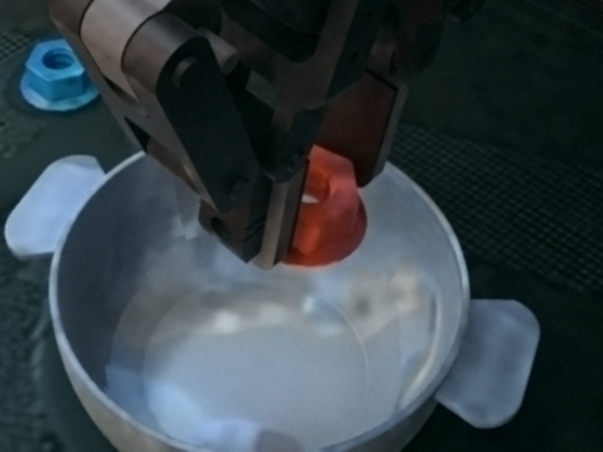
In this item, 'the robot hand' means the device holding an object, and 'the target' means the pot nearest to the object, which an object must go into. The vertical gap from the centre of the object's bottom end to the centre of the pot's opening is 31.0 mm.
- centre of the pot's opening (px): x=259, y=268
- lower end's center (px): x=301, y=214
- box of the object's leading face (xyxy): [235, 164, 366, 268]
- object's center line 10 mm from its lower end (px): x=307, y=189
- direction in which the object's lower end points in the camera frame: [-0.10, 0.69, 0.72]
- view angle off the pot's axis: 38 deg
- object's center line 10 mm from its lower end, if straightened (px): x=303, y=187
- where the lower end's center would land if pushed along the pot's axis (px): x=295, y=289
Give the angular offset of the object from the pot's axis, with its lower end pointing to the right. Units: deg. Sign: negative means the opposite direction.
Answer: -5
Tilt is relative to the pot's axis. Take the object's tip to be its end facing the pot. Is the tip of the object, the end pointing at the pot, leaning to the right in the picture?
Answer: No
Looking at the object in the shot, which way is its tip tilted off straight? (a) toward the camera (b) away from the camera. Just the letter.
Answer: b
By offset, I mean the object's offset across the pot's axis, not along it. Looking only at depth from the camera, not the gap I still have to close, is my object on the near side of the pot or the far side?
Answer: It's on the near side.
